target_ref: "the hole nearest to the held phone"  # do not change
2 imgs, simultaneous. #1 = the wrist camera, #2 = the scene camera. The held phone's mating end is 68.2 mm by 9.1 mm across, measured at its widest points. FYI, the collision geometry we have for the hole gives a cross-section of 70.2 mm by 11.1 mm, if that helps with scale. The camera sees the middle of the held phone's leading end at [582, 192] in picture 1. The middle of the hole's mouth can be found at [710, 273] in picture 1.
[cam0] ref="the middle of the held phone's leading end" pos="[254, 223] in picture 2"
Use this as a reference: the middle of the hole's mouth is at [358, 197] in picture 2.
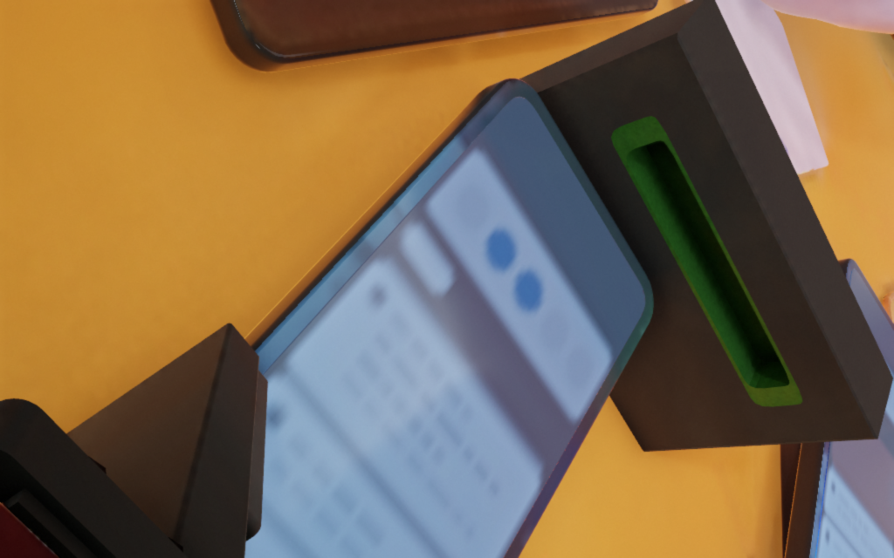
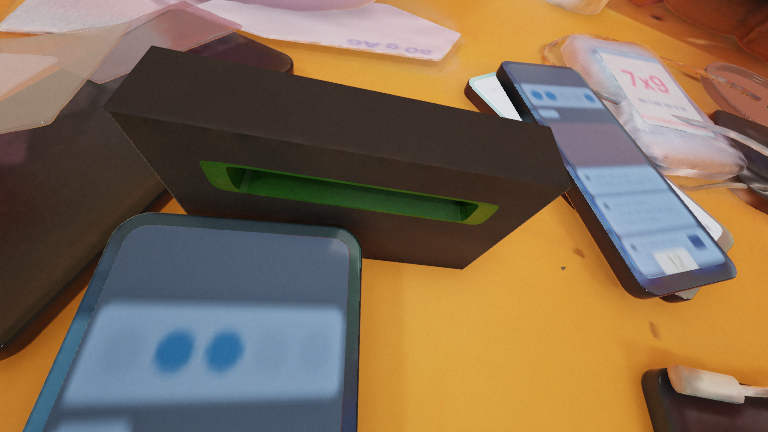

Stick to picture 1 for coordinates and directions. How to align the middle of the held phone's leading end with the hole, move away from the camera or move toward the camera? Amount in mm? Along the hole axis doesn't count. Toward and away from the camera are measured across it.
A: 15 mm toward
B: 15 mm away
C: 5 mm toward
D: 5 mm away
D
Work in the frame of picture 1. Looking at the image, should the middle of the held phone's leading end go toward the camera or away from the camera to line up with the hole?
Away
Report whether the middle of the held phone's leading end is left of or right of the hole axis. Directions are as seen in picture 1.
Left
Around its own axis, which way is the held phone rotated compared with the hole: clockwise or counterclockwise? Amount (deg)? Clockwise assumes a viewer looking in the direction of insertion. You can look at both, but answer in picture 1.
Clockwise, 1 deg
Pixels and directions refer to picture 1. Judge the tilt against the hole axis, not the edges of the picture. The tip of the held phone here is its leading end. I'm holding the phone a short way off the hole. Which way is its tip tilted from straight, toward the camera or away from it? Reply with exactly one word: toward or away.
toward
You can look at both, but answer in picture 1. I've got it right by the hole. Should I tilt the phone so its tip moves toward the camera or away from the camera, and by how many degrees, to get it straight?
Tip away from the camera, 5°
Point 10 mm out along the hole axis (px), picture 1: [696, 298]
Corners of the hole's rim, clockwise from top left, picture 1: [621, 153], [664, 138], [792, 385], [749, 389]
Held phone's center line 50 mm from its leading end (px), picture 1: [478, 336]
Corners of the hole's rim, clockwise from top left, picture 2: [223, 165], [481, 204], [464, 222], [234, 190]
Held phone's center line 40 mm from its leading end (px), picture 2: [223, 368]
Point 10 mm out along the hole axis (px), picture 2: [355, 227]
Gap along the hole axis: 4 mm
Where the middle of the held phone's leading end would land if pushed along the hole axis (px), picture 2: [257, 211]
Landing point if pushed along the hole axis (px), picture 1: [590, 182]
